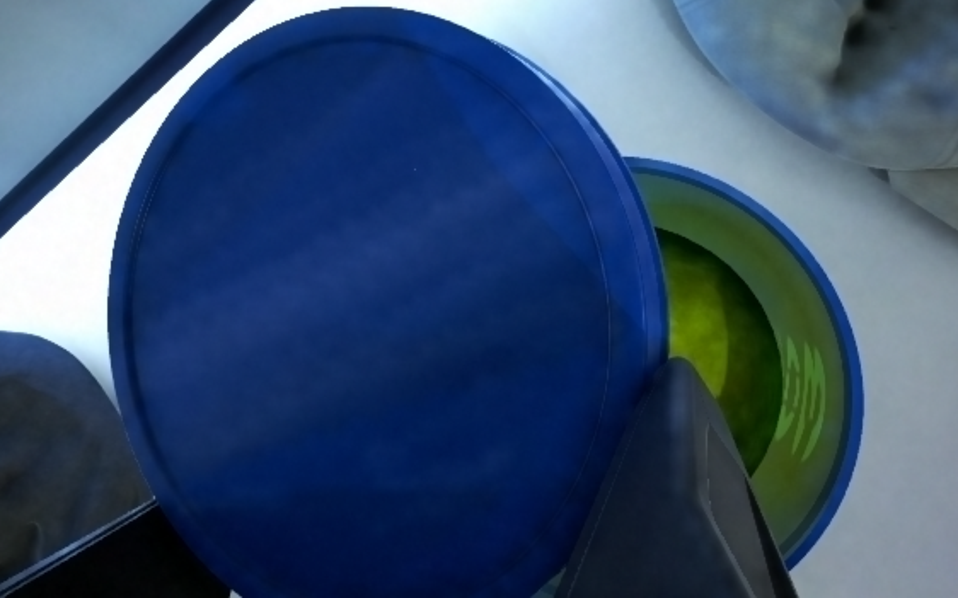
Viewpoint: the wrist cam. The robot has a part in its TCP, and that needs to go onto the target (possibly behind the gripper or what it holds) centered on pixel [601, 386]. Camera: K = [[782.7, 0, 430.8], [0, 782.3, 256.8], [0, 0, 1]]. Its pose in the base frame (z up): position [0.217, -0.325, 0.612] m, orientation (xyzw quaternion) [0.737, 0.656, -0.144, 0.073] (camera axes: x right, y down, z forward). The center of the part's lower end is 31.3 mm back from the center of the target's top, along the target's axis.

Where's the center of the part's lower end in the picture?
(369, 318)
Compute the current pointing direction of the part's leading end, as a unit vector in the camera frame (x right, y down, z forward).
[0.46, 0.00, 0.89]
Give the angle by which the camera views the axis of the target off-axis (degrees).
7 degrees
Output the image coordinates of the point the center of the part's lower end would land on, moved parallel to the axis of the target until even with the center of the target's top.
(438, 319)
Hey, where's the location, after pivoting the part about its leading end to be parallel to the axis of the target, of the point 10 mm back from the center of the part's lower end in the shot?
(338, 317)
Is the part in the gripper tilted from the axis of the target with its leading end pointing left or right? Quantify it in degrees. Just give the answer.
right, 10 degrees
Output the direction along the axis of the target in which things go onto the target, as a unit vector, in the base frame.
[0.00, 0.00, -1.00]
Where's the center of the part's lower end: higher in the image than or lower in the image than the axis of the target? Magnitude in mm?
higher, 10.8 mm
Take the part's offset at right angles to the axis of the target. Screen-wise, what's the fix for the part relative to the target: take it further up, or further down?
Take it further down on the screen.
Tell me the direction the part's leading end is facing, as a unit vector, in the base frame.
[-0.06, 0.17, -0.98]
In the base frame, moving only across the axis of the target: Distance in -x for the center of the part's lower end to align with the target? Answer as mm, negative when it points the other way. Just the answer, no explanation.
-13.5
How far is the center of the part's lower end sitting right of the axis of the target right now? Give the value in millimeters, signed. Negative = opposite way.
-27.4
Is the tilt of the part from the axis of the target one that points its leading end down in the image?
no
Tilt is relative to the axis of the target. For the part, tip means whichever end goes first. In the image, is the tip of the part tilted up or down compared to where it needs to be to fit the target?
up
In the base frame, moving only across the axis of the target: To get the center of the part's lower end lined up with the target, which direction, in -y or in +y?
+y
